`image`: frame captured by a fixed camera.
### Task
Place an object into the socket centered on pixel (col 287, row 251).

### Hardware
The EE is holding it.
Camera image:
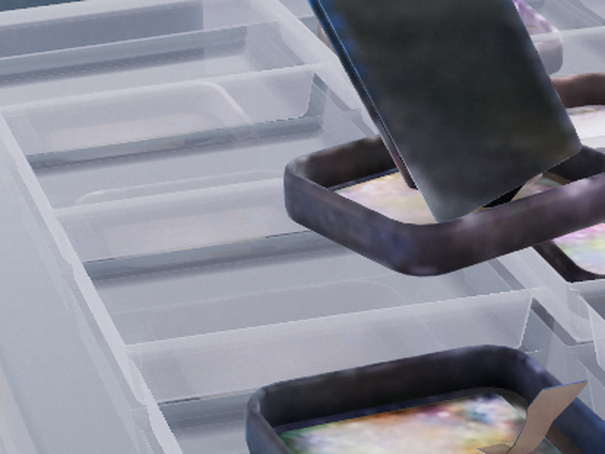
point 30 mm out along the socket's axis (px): (284,78)
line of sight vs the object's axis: 68 degrees
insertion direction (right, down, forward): [0.06, 0.94, 0.35]
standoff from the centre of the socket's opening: 2 mm
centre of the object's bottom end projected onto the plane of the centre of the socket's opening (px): (450,229)
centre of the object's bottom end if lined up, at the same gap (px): (287,237)
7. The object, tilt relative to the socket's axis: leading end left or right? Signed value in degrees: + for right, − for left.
1
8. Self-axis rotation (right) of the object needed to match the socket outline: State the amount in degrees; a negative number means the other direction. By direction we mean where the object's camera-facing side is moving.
-19
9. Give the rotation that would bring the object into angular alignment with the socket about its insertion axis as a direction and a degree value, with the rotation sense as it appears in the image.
clockwise 19 deg
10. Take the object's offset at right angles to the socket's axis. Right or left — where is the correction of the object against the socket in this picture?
Left
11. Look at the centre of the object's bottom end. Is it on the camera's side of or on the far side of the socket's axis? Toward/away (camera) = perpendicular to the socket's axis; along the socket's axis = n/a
far side
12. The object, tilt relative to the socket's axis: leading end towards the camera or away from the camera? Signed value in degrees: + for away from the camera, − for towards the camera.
-1
